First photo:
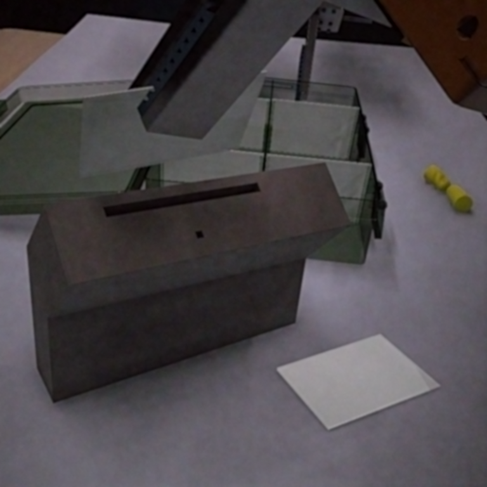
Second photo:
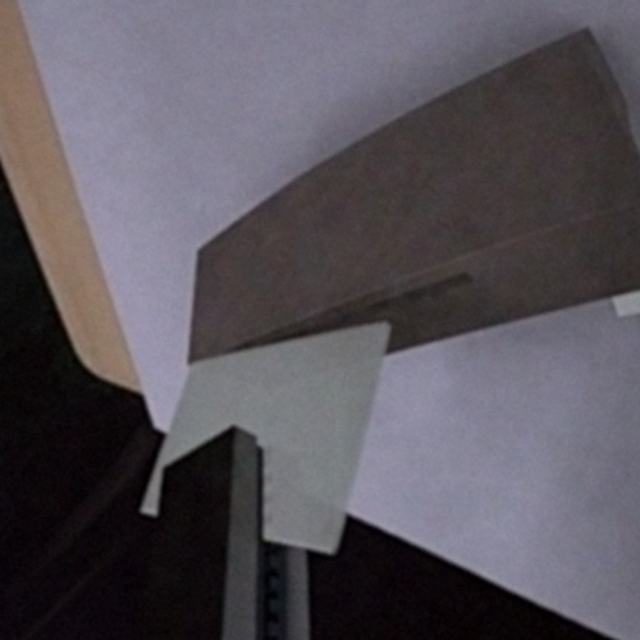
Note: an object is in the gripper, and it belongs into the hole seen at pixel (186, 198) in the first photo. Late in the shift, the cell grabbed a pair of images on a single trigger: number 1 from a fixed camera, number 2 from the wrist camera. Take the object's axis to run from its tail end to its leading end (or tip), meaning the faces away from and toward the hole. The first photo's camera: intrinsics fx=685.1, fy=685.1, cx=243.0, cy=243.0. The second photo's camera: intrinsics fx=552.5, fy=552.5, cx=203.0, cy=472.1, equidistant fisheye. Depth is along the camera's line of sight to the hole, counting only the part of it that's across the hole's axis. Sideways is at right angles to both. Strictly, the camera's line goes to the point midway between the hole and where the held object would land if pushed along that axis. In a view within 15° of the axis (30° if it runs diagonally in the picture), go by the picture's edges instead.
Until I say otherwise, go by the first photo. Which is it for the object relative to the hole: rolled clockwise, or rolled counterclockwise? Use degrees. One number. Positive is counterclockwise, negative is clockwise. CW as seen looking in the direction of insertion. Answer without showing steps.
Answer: -1
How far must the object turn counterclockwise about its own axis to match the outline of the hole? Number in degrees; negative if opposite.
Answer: 1
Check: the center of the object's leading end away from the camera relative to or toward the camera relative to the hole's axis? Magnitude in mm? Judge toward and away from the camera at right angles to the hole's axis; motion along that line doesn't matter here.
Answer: Away, 1.3 mm
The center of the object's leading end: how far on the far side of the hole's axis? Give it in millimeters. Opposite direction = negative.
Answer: 1.3
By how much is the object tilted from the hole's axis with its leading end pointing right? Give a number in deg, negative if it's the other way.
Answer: 13
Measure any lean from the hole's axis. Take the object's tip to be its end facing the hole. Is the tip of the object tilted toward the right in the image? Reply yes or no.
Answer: yes
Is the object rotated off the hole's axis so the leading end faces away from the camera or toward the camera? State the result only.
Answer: Toward
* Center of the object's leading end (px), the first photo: (162, 161)
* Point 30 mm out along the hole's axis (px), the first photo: (218, 160)
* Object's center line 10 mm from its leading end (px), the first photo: (167, 144)
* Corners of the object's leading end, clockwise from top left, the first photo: (79, 175), (237, 147), (238, 149), (79, 178)
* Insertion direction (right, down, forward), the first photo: [-0.42, 0.37, 0.83]
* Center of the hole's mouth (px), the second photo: (341, 320)
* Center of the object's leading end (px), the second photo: (272, 345)
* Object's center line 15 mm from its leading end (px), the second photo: (254, 410)
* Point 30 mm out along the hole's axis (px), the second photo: (340, 454)
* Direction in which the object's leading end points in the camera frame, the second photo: [0.29, -0.94, 0.16]
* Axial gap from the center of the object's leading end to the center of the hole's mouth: 7.7 mm
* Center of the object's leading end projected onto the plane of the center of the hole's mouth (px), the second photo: (274, 313)
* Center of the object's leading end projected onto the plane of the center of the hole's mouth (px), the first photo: (156, 171)
